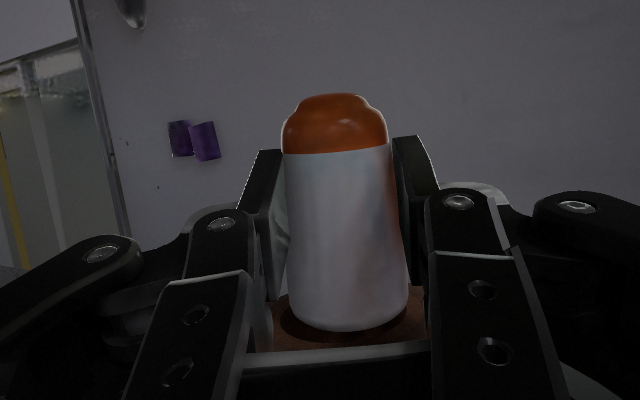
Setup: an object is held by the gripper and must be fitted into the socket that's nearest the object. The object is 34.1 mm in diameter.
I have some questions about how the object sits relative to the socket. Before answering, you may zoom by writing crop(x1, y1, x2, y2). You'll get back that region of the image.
crop(130, 40, 490, 400)
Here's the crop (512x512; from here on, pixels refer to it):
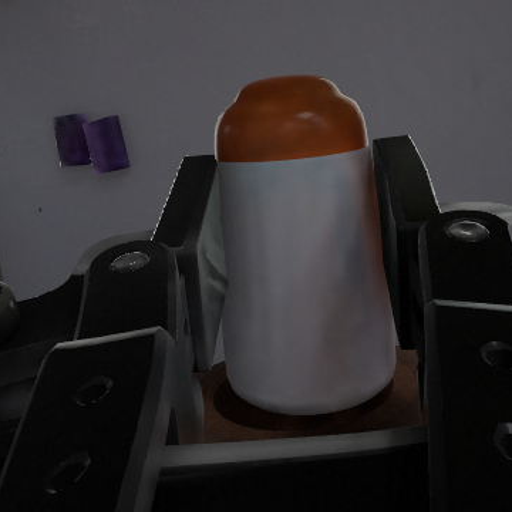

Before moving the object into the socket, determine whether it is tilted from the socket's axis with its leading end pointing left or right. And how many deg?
left, 1.0 degrees

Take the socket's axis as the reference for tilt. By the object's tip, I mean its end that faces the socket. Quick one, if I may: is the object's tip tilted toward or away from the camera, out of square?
Away

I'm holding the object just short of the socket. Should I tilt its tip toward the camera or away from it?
Toward the camera.

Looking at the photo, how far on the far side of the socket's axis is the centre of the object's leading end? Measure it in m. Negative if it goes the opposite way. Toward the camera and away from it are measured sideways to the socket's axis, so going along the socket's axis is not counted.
-0.0046

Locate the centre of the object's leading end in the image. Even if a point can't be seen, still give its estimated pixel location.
x=312, y=380

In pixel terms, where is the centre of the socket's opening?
x=302, y=387

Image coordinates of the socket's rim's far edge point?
x=299, y=354

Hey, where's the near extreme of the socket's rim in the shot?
x=306, y=430

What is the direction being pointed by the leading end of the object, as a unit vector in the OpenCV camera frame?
[0.10, 0.97, 0.21]

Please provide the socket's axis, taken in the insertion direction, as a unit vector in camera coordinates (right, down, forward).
[0.11, 0.98, 0.16]

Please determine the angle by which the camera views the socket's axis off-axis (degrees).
66.5 degrees

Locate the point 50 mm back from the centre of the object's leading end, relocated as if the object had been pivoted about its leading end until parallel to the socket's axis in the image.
x=284, y=133

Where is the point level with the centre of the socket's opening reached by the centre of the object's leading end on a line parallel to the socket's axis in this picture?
x=313, y=395

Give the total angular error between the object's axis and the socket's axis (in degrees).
3.0 degrees
